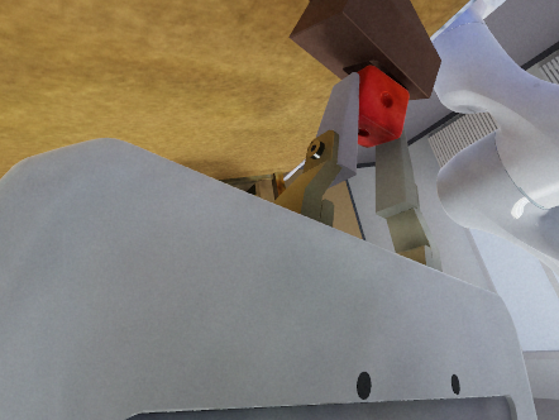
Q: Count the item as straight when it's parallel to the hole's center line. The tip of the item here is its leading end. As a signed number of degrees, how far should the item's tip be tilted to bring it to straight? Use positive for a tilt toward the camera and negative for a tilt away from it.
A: +9°
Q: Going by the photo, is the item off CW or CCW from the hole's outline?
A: It's off 9° CCW.
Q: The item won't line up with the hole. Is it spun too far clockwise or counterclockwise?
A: It's spun 9° too far counterclockwise.
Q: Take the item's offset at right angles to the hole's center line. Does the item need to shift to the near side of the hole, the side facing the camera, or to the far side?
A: far
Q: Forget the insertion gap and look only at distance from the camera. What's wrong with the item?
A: Too close to the camera.
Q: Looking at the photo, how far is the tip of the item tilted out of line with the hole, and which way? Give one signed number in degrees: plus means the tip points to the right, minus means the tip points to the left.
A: -5°
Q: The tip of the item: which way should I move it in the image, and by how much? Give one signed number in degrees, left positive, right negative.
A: -5°
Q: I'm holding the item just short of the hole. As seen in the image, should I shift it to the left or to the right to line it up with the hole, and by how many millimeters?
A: To the left, 1.8 mm
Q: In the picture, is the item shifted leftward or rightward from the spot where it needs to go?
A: It's shifted rightward.
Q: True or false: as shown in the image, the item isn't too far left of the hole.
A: True
